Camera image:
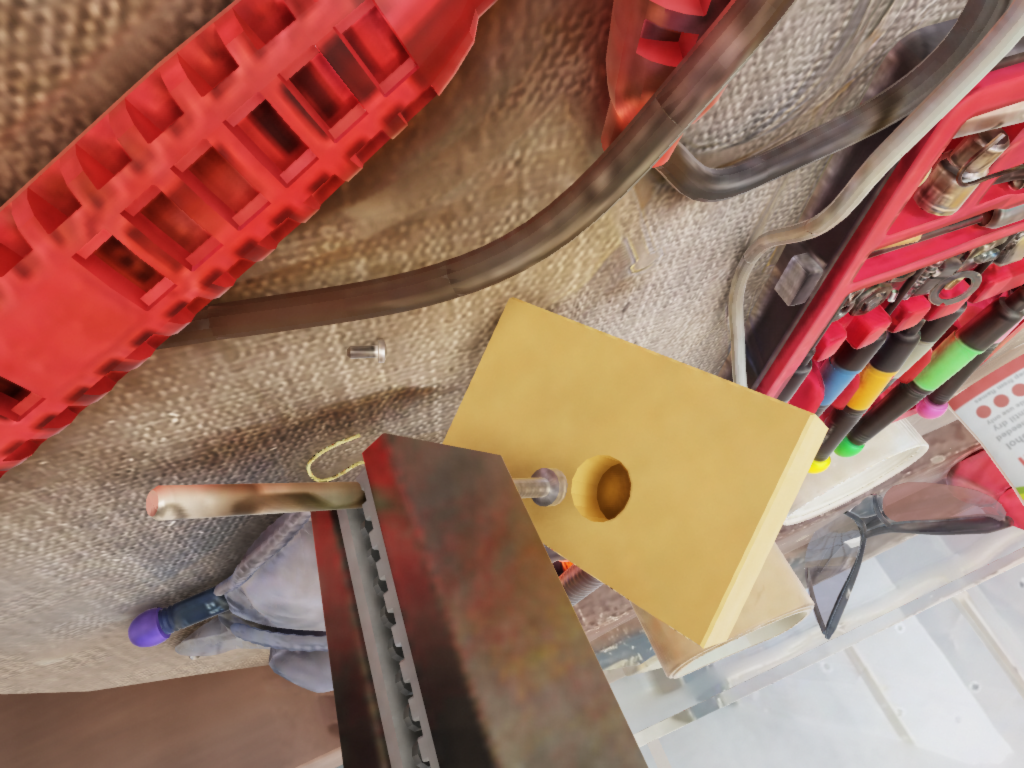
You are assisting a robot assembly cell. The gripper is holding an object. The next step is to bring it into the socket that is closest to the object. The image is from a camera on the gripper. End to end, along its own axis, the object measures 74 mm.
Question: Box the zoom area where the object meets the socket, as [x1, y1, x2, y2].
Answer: [450, 400, 620, 570]
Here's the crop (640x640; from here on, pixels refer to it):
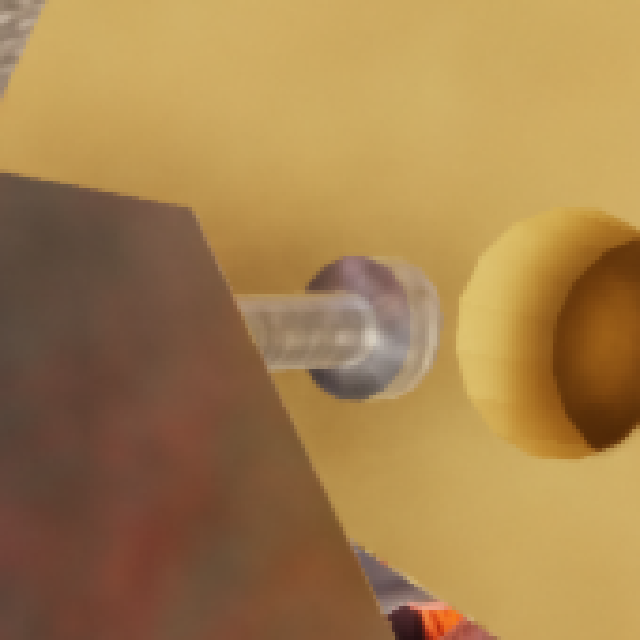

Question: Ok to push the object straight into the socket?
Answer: Not yet. Swing the object's back end 8° toward the top of the picture and 4° to the near side, pivoting on its leading end. Shift the object 6.4 mm to the near side. Then push it straight in.
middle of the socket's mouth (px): [567, 332]
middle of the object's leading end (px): [395, 326]

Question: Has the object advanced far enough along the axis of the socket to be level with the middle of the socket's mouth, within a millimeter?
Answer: no
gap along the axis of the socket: 6.2 mm
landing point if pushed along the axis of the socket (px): [452, 337]
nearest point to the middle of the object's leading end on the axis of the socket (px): [512, 321]
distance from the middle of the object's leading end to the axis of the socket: 6.6 mm
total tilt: 9°
